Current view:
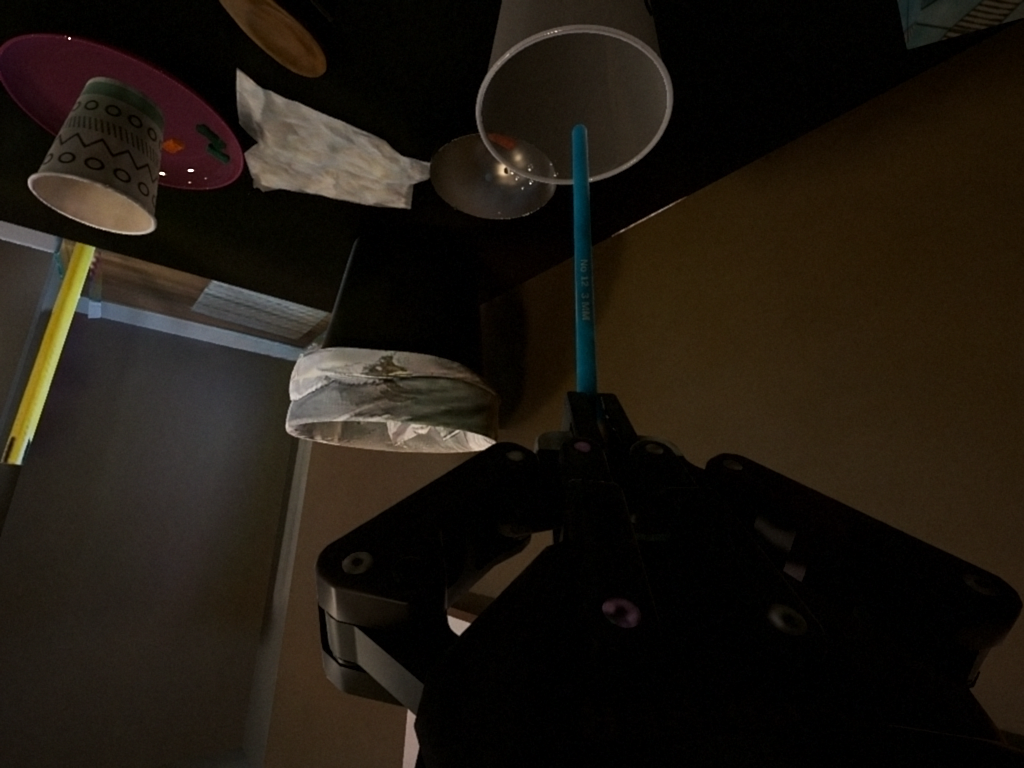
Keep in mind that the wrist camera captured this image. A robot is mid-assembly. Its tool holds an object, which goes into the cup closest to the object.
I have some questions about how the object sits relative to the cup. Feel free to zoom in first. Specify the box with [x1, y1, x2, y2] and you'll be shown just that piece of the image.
[400, 0, 740, 340]
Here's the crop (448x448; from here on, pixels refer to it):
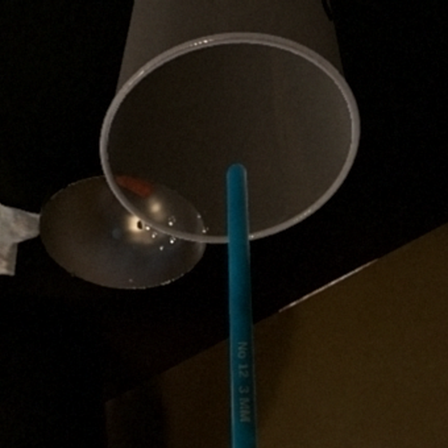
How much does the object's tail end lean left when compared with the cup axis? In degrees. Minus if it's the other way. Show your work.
Leading end at (236, 171)
50 mm back along its center line: (239, 264)
If it were straight, that would be at (235, 285)
The difference has a component of 3.2 px right
At about 2.85 px/mm, that's 3.2 / 2.85 = 1.1 mm
Its tail end leans asin(1.1 / 50) = 1° that way, so its leading end points left
=> -1
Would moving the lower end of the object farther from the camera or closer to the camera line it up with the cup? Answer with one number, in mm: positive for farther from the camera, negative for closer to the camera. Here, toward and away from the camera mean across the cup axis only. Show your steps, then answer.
Leading end at (236, 171), cup at (226, 160)
Gap along the axis ≈ 5.8 mm
Pushed straight in, it lands at (236, 159)
Its miss has a component of 0.3 px closer to the camera
Scale that way ≈ 2.04 px/mm
Offset = 0.3 / 2.04 = 0.1 mm
=> 0.1
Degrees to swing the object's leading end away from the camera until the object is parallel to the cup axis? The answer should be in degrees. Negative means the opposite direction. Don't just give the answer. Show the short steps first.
Leading end at (236, 171)
50 mm back along its center line: (239, 264)
If it were straight, that would be at (235, 285)
The difference has a component of 18.2 px closer to the camera
At about 1.73 px/mm, that's 18.2 / 1.73 = 10.5 mm
Its tail end leans asin(10.5 / 50) = 12° that way, so its leading end points farther from the camera
=> -12
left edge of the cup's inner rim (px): (107, 167)
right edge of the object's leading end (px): (246, 171)
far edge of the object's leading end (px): (236, 180)
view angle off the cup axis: 46°
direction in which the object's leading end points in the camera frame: [0.05, -0.89, 0.46]
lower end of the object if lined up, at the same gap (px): (226, 172)
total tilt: 12°
